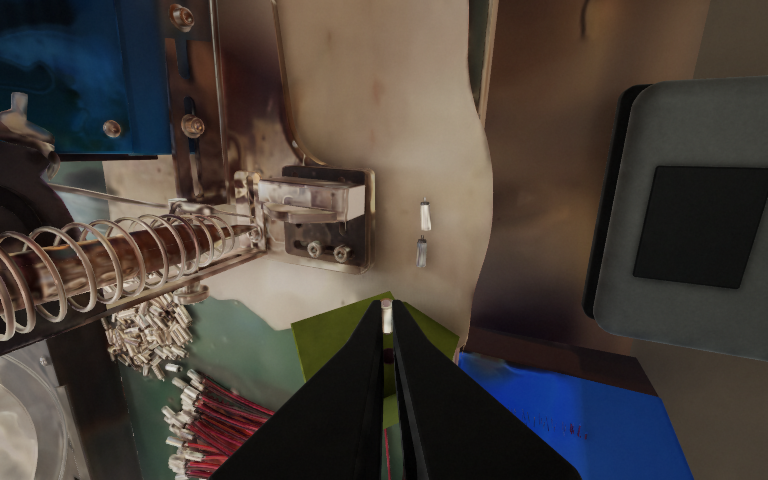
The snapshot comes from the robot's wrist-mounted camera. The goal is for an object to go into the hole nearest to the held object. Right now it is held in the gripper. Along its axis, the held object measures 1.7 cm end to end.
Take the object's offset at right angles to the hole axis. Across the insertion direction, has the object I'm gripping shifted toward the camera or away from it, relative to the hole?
It has shifted away from the camera.
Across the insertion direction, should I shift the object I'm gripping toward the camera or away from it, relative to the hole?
I should shift it toward the camera.
